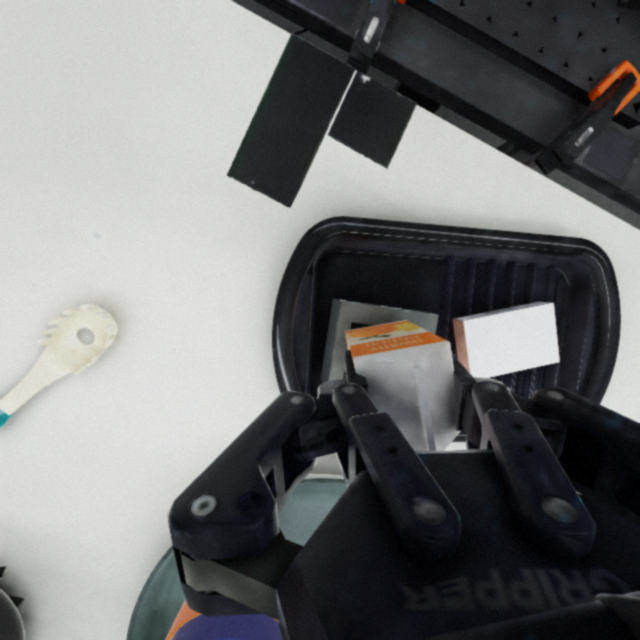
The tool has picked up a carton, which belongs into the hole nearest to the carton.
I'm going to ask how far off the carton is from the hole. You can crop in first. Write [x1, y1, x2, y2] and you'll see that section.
[280, 210, 560, 490]
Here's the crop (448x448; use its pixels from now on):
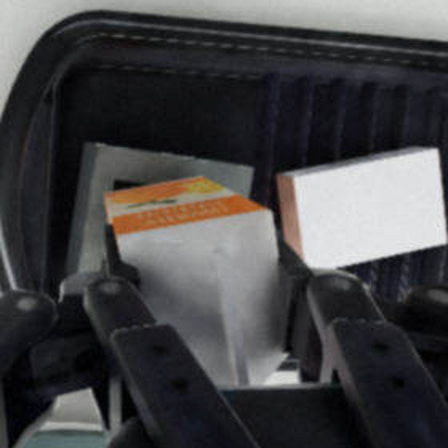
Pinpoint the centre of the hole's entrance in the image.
[155, 232]
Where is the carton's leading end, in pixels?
[160, 230]
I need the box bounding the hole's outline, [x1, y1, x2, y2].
[99, 179, 209, 282]
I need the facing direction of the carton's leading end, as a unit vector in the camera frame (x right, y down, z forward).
[0.03, -0.11, 0.99]
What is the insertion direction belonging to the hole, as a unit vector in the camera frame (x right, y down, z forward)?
[-0.11, -0.10, 0.99]
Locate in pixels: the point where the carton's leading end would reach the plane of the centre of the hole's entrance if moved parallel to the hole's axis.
[154, 226]
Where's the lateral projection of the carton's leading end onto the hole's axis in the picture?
[161, 236]
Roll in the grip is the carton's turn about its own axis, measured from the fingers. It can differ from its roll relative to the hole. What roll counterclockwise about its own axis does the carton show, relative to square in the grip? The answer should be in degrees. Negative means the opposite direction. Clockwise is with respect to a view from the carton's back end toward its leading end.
8.8
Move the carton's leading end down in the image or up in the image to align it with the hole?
down
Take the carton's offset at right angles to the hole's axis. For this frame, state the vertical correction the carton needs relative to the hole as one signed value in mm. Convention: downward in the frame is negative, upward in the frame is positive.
-2.4 mm
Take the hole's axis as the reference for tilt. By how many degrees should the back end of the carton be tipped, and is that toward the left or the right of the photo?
8.1°, toward the right.
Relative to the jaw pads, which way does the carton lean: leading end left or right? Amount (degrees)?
left, 0.1°
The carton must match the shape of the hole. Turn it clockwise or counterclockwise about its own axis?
clockwise
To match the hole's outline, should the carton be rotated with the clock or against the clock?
with
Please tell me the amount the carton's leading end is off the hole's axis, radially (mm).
2.5 mm
